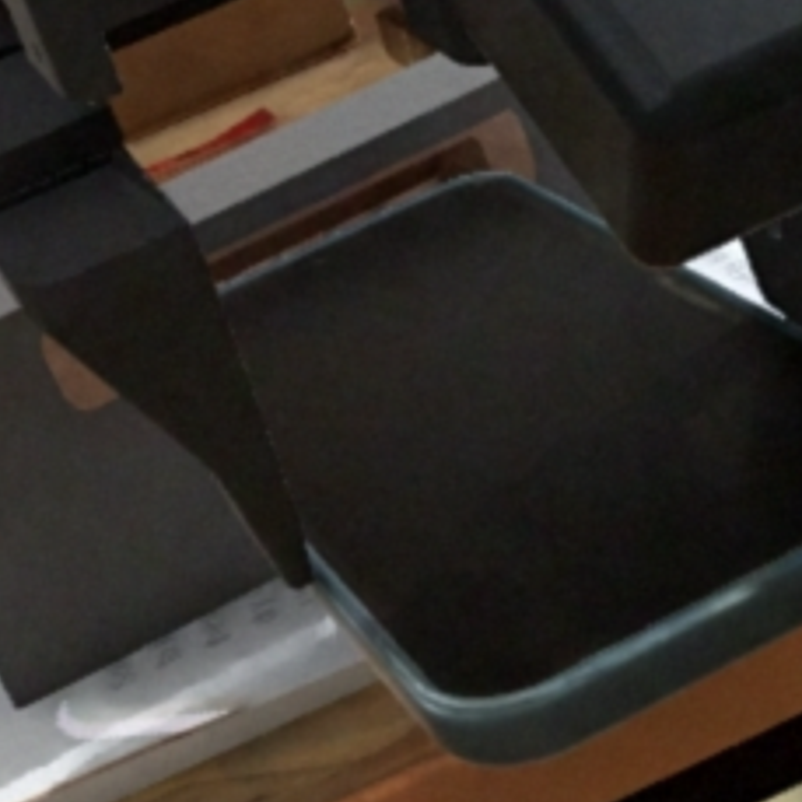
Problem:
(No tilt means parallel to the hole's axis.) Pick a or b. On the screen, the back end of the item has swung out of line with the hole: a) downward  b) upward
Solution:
a
